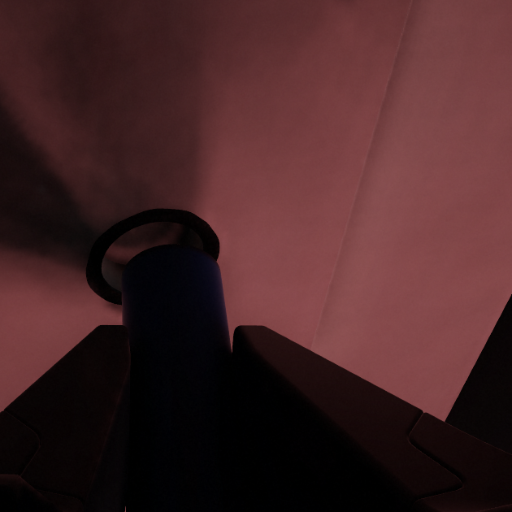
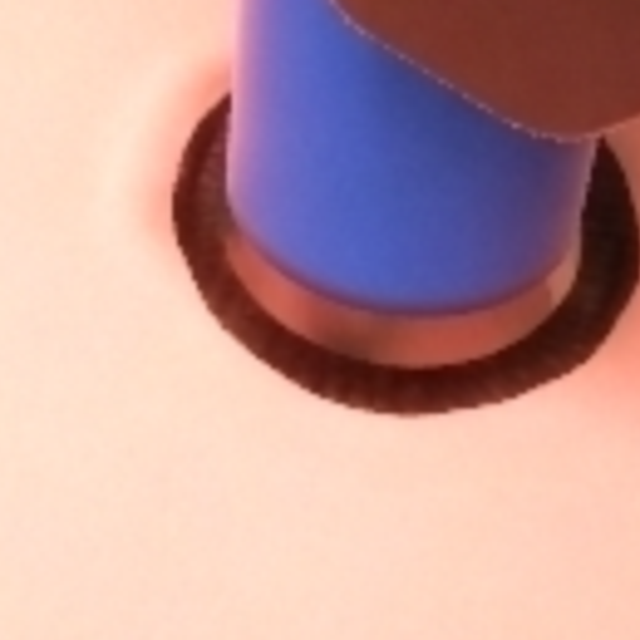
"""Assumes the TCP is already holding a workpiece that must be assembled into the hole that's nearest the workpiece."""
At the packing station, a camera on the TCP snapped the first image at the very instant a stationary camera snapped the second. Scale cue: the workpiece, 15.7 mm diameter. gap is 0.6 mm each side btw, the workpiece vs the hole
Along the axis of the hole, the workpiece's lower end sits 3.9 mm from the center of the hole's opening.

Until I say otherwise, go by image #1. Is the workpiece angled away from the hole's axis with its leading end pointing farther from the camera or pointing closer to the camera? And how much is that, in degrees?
0°
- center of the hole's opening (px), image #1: (153, 261)
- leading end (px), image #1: (170, 276)
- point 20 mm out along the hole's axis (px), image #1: (184, 356)
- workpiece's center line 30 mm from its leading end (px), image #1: (184, 445)
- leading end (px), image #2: (399, 198)
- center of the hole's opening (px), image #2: (397, 212)
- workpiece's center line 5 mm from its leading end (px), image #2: (410, 117)
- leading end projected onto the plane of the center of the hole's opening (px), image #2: (390, 245)
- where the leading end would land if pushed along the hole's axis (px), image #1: (165, 259)
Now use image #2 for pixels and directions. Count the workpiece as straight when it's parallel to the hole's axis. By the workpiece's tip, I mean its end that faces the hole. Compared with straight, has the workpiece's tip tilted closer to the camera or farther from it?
Closer to the camera.
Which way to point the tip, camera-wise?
Away from the camera.
